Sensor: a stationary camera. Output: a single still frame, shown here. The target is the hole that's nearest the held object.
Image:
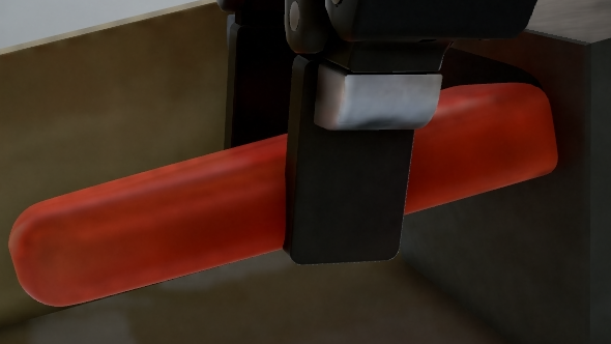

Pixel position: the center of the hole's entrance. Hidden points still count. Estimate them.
[482, 104]
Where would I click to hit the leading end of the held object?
[496, 127]
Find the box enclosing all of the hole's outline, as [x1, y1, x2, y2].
[429, 46, 547, 169]
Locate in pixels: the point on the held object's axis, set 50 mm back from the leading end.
[278, 188]
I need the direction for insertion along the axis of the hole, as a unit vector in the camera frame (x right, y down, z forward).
[0.95, -0.28, 0.14]
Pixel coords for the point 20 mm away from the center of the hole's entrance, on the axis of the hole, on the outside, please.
[399, 127]
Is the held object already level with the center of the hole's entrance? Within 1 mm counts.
yes
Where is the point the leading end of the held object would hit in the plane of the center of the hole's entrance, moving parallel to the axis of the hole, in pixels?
[497, 127]
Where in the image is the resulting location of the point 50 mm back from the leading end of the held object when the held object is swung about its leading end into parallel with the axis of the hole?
[279, 188]
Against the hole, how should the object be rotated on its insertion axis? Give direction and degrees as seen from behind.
Clockwise 13°
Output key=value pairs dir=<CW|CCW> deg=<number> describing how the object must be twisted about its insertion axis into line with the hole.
dir=CW deg=13
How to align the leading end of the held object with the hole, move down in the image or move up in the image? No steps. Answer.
up
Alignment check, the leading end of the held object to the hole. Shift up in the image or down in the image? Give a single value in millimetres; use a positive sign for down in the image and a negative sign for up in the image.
-5.6
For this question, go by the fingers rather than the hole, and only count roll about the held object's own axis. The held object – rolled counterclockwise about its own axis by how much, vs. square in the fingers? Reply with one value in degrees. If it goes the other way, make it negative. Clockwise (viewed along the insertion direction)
+12
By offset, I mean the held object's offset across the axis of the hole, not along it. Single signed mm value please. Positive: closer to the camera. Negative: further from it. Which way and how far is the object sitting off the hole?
3.5
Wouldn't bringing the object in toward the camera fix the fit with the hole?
No
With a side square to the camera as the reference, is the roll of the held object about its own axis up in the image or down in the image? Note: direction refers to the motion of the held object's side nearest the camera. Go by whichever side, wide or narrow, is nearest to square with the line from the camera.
down
